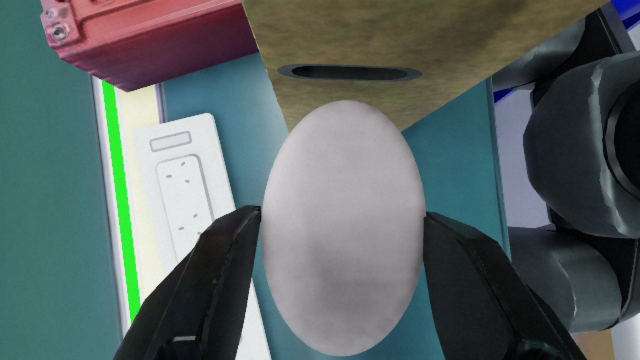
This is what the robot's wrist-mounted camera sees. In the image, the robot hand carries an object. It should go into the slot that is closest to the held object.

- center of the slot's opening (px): (349, 73)
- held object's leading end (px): (348, 100)
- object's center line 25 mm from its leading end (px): (345, 177)
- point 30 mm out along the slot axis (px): (346, 166)
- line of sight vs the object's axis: 69 deg
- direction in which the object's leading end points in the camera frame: [0.05, -0.99, 0.14]
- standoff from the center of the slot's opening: 0.88 cm
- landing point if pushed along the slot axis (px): (349, 73)
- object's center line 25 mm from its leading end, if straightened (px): (346, 178)

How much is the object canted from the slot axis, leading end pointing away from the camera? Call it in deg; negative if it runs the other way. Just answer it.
+7

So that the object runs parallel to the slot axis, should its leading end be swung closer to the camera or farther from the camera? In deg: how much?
7 deg closer

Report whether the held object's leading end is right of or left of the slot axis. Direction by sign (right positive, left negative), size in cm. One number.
0.00
